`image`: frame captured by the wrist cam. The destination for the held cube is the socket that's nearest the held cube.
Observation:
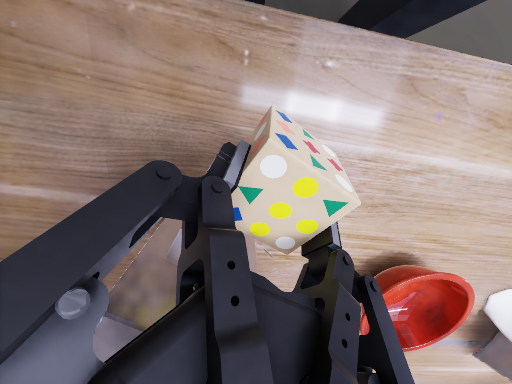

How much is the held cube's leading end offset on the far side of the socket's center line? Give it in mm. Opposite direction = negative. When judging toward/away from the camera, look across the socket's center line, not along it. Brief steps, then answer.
Leading end at (255, 206), socket at (214, 250)
Gap along the axis ≈ 48.4 mm
Pushed straight in, it lands at (215, 250)
Its miss has a component of 0.6 px away from the camera
Scale that way ≈ 0.78 px/mm
Offset = 0.6 / 0.78 = 0.8 mm
Final answer: 0.8
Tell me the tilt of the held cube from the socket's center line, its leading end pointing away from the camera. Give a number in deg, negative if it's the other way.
18
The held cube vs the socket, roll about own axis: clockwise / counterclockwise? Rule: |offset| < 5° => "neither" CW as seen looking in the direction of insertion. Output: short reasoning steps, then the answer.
Across its leading end, its midline runs from (220, 186) to (285, 223)
Matched to the socket, that would run from (221, 185) to (285, 225)
So it's rolled about 3° counterclockwise
Final answer: neither
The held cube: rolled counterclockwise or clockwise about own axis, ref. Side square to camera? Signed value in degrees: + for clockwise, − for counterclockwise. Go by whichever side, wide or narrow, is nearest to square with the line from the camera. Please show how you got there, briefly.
Across its leading end, its midline runs from (220, 186) to (285, 223)
Square to the camera, that would run from (227, 179) to (283, 233)
So it's rolled about 23° counterclockwise
Final answer: -23
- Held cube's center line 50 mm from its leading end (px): (303, 155)
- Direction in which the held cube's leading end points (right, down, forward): [-0.56, 0.63, 0.54]
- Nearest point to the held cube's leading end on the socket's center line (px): (254, 206)
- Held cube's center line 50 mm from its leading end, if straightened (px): (304, 152)
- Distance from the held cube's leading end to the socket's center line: 0.9 mm
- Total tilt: 19°
